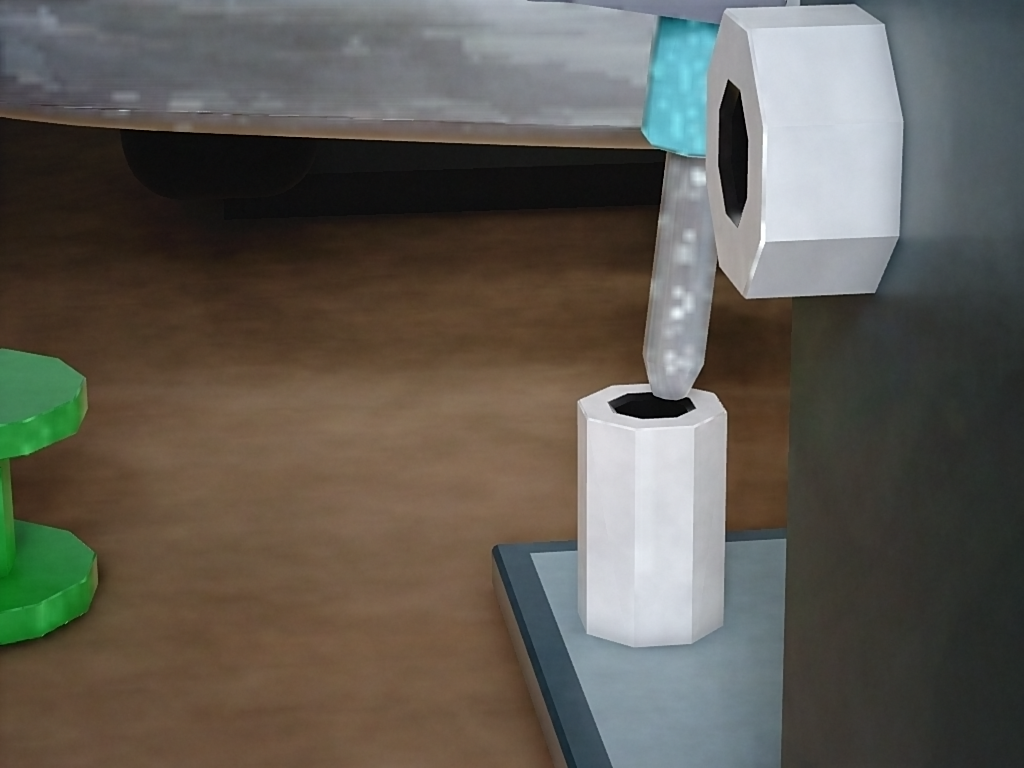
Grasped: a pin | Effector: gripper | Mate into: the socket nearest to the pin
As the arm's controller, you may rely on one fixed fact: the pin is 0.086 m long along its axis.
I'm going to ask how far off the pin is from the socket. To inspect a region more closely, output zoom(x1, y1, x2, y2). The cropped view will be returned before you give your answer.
zoom(520, 240, 820, 540)
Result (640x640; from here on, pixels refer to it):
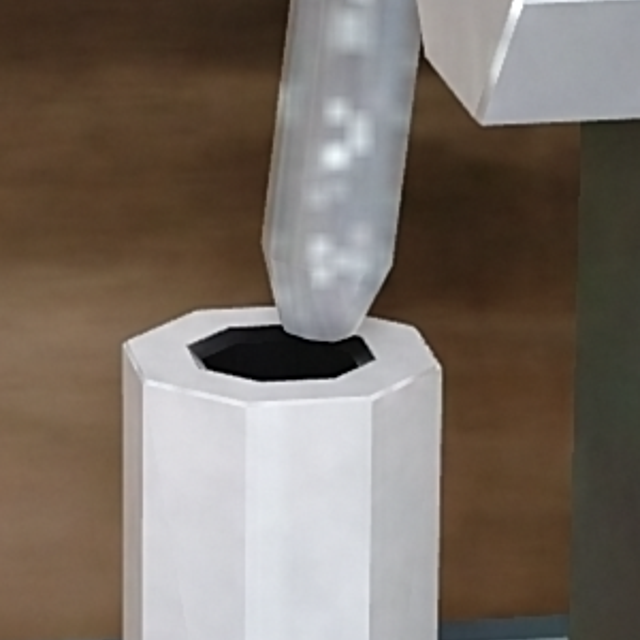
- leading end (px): (316, 331)
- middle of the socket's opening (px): (281, 352)
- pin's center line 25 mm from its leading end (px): (357, 2)
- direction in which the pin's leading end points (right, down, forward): [-0.10, 0.94, 0.31]
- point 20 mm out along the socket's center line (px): (283, 89)
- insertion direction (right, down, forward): [0.01, 0.95, 0.31]
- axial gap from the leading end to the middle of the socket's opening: 1.7 mm
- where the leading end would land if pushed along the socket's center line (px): (316, 352)
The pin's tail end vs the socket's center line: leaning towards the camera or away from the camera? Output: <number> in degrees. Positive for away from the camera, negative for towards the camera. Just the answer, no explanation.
0
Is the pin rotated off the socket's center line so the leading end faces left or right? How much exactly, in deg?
left, 6°
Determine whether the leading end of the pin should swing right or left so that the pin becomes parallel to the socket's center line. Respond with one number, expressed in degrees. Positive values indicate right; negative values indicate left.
6
